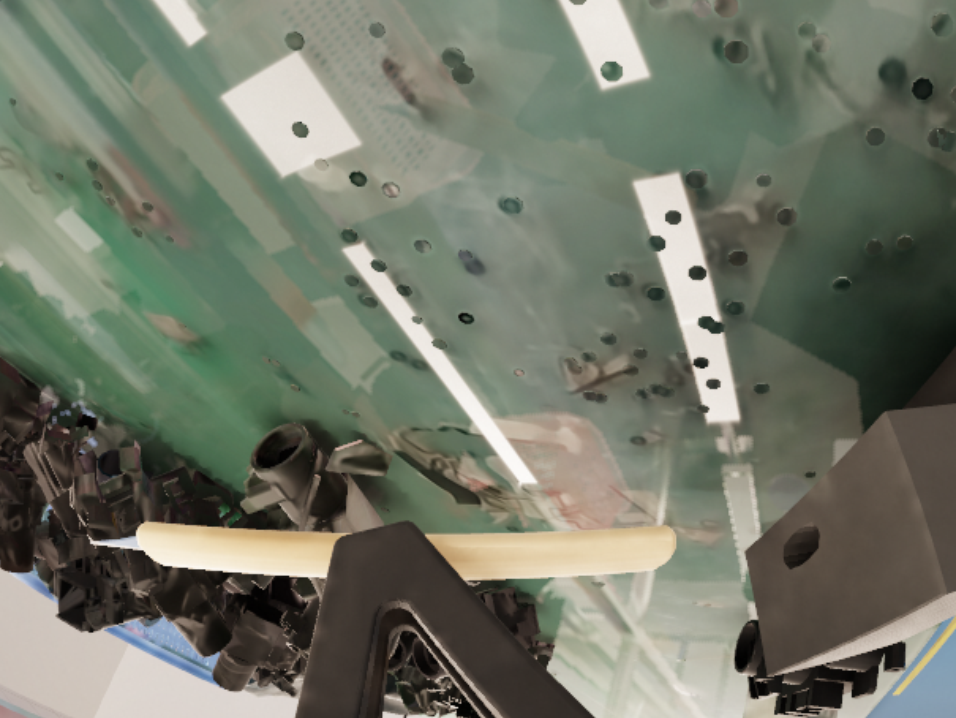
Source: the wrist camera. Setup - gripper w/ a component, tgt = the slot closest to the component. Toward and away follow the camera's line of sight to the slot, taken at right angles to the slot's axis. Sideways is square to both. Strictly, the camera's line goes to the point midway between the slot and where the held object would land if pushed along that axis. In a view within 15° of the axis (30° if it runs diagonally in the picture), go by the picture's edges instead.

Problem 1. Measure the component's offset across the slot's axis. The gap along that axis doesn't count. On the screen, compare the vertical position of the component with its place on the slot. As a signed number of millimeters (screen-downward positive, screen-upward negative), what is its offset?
-3.3 mm
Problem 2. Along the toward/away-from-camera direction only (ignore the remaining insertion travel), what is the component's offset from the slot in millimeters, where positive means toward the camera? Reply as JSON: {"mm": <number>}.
{"mm": -2.4}
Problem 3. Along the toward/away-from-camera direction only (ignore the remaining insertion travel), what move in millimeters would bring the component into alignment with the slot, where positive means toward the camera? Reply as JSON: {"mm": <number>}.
{"mm": 2.4}
